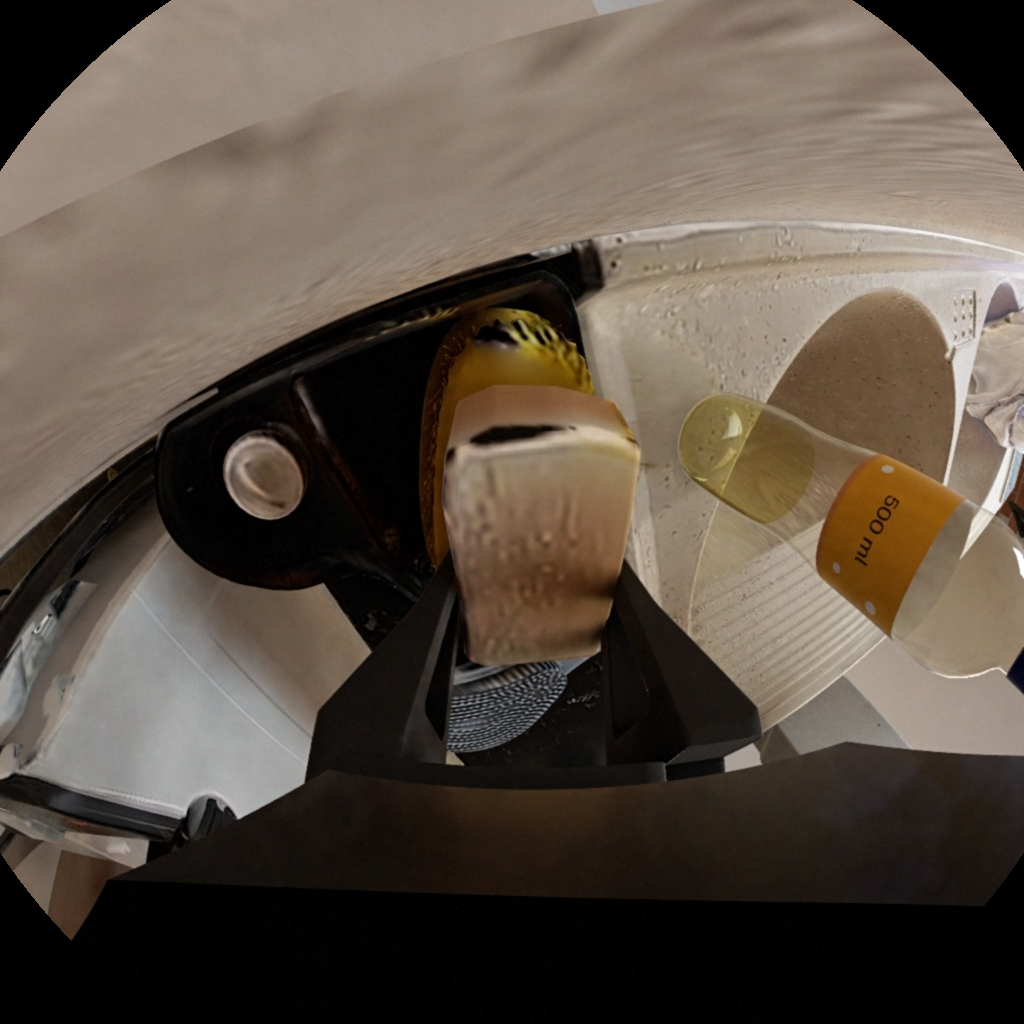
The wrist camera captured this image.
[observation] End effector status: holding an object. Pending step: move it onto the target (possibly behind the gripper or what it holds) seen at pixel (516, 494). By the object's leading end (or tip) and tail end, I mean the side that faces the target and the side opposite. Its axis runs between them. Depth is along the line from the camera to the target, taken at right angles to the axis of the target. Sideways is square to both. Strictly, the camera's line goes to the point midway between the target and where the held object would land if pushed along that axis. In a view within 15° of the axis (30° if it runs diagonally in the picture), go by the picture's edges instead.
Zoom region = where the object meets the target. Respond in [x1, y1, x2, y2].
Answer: [320, 230, 860, 770]
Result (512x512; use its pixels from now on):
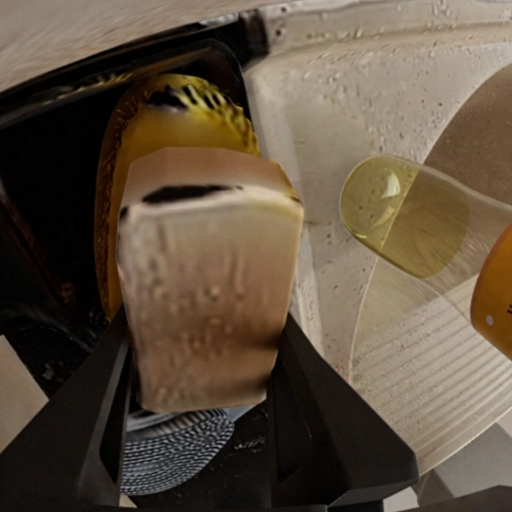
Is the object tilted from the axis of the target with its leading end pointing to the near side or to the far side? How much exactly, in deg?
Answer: Near side, 3.2°
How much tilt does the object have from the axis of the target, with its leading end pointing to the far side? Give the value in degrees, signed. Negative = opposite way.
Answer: -3.2
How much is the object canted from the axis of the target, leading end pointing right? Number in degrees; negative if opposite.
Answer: 18.1
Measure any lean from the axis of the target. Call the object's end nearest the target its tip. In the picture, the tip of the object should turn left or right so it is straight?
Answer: left
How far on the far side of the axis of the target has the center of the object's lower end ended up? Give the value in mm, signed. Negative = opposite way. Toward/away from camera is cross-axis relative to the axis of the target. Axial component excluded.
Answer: -0.2
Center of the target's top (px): [186, 251]
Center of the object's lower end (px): [201, 268]
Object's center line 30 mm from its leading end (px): [203, 334]
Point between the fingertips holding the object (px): [200, 308]
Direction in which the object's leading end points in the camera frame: [0.02, -0.62, 0.78]
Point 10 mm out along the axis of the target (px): [193, 262]
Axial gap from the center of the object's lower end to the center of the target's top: 16.8 mm
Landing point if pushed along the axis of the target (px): [188, 249]
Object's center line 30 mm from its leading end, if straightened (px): [230, 316]
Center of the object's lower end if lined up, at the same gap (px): [198, 271]
